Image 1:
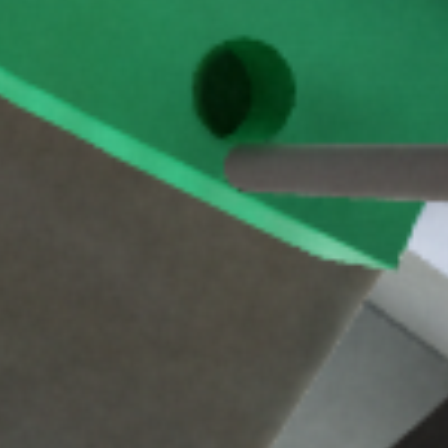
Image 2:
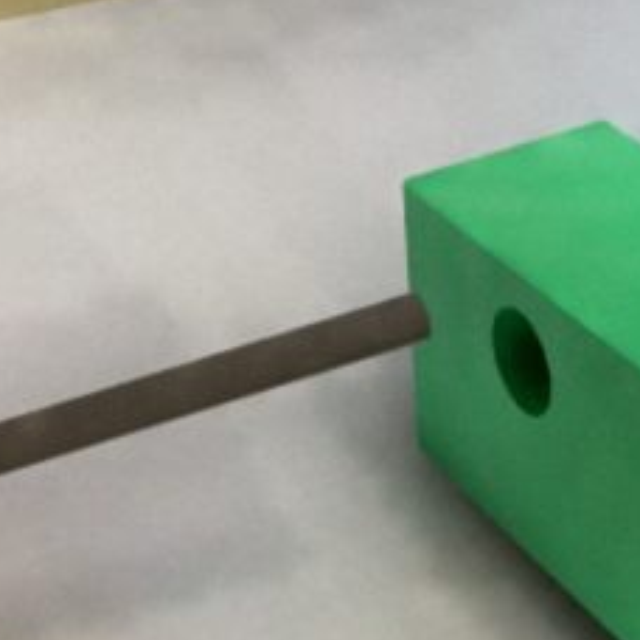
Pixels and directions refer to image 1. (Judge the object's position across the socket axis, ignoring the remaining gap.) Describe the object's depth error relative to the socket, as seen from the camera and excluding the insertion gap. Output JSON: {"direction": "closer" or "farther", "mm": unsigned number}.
{"direction": "closer", "mm": 2.8}
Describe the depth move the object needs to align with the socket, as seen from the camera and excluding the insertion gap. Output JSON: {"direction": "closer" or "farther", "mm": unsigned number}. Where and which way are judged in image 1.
{"direction": "farther", "mm": 2.8}
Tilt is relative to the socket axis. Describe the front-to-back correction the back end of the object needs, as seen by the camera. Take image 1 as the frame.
Leaning toward the camera
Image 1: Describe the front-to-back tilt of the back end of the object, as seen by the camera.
Leaning away from the camera
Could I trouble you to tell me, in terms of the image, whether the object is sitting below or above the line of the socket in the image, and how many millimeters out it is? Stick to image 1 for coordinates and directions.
Below, 7.0 mm
